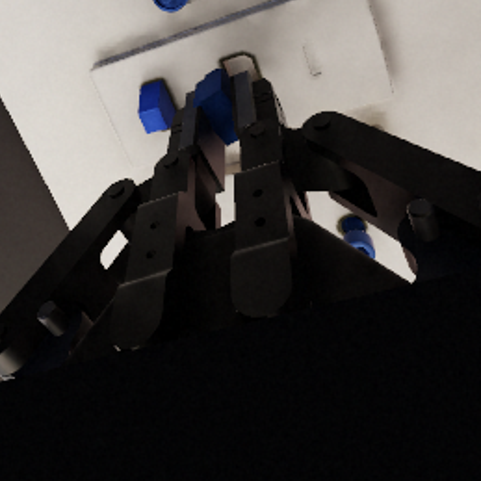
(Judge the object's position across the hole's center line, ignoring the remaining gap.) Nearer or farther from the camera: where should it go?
nearer
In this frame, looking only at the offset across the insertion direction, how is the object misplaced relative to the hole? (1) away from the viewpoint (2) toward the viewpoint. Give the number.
1
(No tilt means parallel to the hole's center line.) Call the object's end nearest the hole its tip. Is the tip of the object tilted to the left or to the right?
The tip is tilted to the left.
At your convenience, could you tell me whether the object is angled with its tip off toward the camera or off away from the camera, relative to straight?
Toward
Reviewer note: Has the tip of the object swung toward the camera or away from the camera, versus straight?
The tip has swung 6.1° toward the camera.
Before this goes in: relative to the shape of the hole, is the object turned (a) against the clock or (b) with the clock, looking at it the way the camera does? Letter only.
a
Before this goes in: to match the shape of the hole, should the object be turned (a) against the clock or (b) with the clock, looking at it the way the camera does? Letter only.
b
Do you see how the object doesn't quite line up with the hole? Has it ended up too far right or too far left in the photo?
It's ended up too far left.
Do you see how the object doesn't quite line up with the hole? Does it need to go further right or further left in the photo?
It needs to go further right.
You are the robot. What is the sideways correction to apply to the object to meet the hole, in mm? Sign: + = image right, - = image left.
+7.2 mm
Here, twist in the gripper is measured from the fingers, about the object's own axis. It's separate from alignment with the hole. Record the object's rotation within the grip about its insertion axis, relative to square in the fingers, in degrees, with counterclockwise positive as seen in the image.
+12.5°
